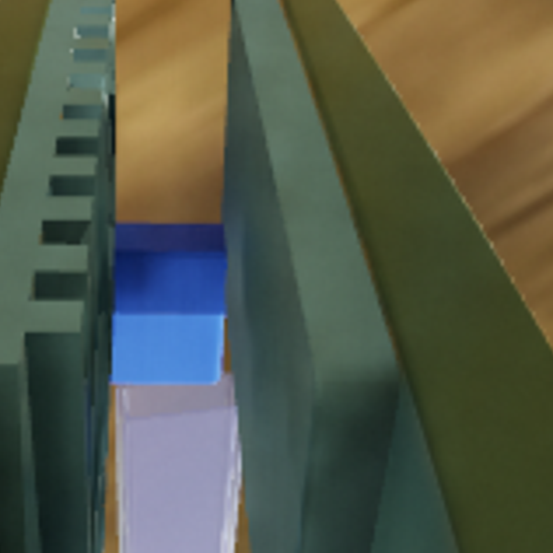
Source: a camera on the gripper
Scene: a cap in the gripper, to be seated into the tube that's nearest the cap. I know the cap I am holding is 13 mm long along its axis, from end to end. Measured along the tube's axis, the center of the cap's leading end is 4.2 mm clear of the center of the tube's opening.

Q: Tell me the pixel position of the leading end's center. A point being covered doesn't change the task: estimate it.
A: (162, 372)
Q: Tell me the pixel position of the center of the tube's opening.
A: (180, 396)
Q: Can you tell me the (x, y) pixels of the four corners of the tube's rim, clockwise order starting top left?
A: (121, 388), (230, 375), (240, 404), (128, 418)
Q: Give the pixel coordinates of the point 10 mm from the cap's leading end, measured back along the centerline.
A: (163, 267)
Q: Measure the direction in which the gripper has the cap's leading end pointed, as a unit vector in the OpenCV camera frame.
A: [-0.02, 0.89, 0.46]
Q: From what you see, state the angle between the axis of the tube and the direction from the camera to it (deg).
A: 47°
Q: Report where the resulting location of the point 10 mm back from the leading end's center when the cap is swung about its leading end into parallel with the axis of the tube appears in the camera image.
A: (163, 272)
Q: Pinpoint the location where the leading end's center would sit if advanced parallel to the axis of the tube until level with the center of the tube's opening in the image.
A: (161, 410)
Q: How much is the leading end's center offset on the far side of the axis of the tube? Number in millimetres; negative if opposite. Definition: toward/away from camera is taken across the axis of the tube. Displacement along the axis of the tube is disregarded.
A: -1.7
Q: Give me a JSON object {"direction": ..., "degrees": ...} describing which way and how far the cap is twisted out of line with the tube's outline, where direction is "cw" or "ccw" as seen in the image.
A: {"direction": "cw", "degrees": 10}
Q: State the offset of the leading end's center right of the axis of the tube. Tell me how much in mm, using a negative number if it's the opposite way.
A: -1.5
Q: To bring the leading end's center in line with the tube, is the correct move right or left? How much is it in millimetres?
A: Right, 1.5 mm
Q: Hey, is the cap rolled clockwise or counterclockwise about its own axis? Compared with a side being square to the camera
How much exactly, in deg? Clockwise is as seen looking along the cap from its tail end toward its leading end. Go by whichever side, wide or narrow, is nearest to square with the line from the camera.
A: Counterclockwise, 1°
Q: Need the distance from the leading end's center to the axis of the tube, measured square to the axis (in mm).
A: 2.3 mm
